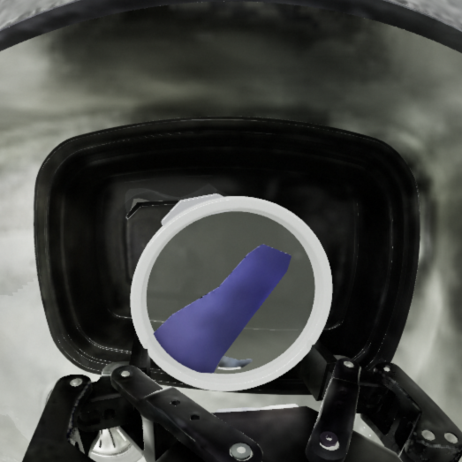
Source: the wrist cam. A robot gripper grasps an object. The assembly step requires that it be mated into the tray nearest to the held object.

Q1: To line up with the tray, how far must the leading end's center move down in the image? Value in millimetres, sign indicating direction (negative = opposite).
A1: -13.5
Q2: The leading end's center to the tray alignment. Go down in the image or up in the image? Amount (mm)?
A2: 13.5 mm up
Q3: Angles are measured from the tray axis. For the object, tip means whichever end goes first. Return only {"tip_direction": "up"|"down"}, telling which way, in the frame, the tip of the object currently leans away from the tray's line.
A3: {"tip_direction": "up"}
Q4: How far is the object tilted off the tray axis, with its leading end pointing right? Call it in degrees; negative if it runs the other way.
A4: -12
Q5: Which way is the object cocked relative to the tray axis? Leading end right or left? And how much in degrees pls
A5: 12° left
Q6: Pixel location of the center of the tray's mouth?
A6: [222, 264]
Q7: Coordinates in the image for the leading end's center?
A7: [230, 303]
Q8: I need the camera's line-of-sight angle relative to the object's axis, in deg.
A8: 25
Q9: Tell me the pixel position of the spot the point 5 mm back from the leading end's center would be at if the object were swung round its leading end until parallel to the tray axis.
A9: [230, 306]
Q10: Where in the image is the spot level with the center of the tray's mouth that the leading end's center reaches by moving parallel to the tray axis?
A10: [231, 290]
